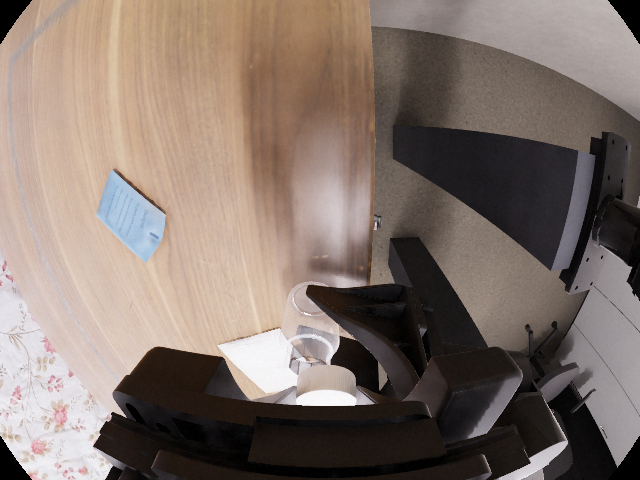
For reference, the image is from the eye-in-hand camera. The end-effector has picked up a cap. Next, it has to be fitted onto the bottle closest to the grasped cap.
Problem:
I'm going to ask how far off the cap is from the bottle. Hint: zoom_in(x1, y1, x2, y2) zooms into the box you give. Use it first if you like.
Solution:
zoom_in(260, 310, 400, 450)
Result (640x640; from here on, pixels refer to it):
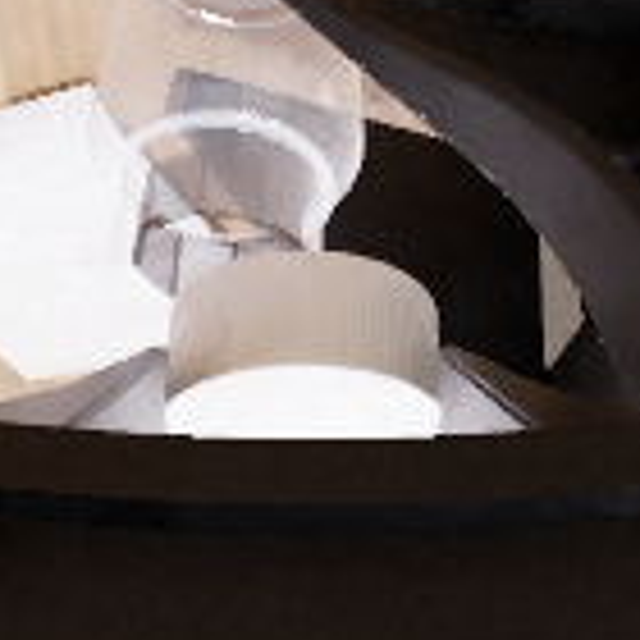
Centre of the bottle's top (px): [214, 261]
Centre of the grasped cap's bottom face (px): [303, 322]
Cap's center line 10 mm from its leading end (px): [303, 383]
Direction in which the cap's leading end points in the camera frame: [0.02, -0.45, 0.89]
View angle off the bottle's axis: 53.7°
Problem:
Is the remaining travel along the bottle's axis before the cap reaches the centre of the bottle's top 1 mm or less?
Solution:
No
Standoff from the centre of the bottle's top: 14.4 mm
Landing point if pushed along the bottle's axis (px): [305, 244]
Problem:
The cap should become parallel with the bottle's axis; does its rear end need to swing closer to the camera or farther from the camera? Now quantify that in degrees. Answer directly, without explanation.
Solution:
1.7° closer
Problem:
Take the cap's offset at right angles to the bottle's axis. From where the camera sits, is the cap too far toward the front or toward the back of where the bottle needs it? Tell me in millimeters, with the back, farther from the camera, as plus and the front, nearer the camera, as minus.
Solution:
-5.7 mm
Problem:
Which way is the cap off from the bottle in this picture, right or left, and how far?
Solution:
Right, 13.3 mm
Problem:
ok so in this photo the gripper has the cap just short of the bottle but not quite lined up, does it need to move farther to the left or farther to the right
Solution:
farther to the left
